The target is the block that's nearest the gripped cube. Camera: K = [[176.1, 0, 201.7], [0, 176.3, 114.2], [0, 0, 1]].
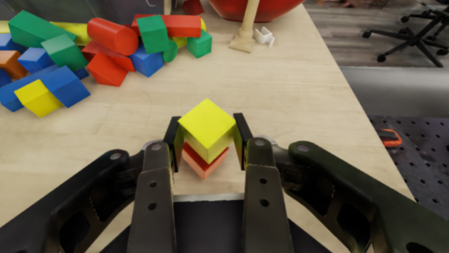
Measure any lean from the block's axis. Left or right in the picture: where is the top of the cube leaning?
Left

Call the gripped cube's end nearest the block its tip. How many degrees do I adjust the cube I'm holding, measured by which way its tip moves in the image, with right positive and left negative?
-5.0°

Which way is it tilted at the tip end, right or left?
right

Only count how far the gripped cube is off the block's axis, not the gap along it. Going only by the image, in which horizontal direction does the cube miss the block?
Rightward

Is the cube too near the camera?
No
